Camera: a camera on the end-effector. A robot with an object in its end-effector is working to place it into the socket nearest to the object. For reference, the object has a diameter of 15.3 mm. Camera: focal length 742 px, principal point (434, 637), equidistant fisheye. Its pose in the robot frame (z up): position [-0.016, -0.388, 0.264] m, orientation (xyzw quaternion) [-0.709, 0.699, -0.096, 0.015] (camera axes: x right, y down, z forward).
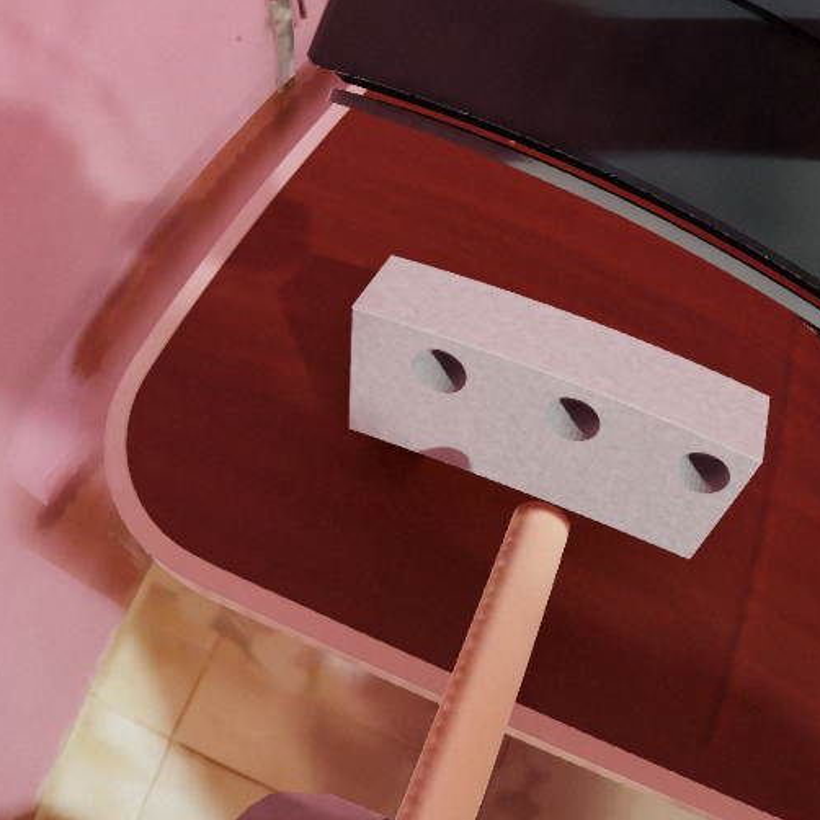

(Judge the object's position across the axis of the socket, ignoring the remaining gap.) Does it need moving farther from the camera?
No.

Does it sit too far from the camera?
Yes.

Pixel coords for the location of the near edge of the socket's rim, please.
(578, 399)

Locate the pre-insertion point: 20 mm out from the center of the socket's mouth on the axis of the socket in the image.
(553, 468)

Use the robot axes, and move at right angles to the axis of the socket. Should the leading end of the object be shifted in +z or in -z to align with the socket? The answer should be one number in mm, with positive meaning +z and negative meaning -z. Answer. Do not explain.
+4

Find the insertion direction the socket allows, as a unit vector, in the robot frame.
[0.89, -0.38, -0.25]

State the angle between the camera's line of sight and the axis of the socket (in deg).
45°

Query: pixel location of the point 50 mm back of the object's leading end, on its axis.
(486, 679)

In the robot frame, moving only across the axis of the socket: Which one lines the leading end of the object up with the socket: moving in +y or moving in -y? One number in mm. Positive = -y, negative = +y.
-2

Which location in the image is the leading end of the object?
(541, 522)

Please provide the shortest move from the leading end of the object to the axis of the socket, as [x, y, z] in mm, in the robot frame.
[2.1, 1.9, 4.5]

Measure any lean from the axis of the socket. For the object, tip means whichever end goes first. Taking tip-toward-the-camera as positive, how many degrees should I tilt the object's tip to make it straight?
6 degrees

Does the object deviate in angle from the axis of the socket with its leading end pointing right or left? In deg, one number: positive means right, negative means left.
-1

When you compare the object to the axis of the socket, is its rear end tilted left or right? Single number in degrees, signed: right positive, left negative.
+1

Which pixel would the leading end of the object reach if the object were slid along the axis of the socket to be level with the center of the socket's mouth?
(574, 433)

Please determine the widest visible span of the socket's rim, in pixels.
59 px

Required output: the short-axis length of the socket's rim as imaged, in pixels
41 px

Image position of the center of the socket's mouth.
(571, 419)

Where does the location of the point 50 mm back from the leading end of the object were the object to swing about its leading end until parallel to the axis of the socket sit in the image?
(479, 686)
